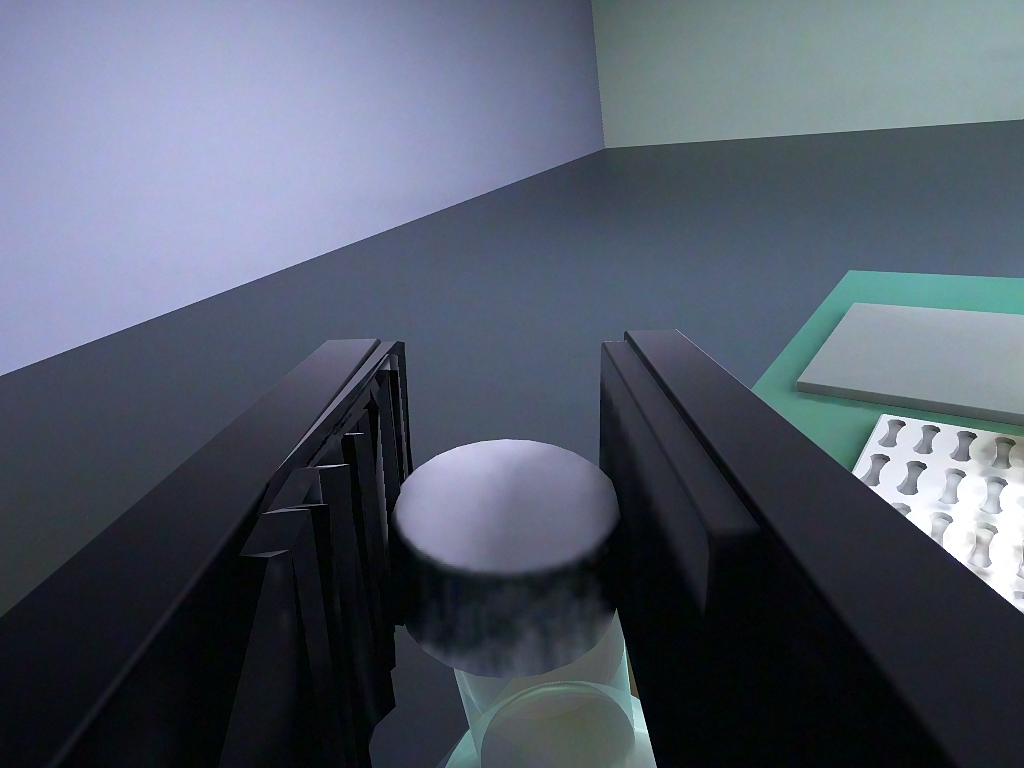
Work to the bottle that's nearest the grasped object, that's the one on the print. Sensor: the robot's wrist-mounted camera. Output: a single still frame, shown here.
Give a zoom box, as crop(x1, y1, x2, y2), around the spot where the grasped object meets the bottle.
crop(320, 378, 710, 768)
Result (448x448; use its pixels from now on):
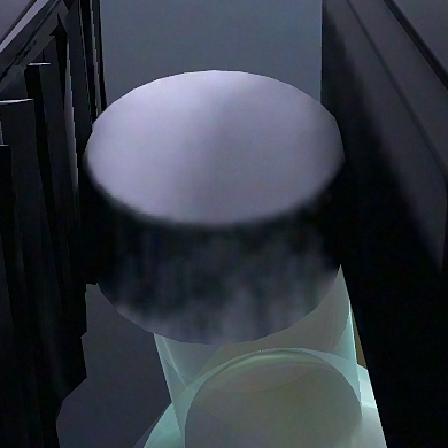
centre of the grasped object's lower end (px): (216, 248)
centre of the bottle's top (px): (249, 303)
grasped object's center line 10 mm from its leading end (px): (214, 168)
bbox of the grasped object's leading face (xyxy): [92, 169, 340, 353]
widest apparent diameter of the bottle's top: 199 px
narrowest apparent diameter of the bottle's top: 156 px
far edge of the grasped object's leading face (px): (202, 170)
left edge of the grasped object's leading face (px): (91, 262)
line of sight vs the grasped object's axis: 46.1 deg
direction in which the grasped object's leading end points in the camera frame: [0.01, 0.90, 0.44]
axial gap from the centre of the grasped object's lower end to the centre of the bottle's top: 1.1 cm
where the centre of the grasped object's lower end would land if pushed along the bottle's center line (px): (233, 327)
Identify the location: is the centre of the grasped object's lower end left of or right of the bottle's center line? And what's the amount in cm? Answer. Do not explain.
0.2 cm left
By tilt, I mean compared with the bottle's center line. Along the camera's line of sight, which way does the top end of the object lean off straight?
Toward the camera
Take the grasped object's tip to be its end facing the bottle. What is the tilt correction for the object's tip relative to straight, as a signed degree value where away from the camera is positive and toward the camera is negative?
-1.6°
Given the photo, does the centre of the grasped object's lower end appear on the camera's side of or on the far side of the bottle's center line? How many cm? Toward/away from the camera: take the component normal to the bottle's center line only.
0.3 cm to the camera's side
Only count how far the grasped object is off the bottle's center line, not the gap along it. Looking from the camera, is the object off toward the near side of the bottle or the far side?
Near side
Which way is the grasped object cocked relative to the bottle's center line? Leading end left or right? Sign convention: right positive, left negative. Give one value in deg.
-8.0
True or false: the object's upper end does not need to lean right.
true
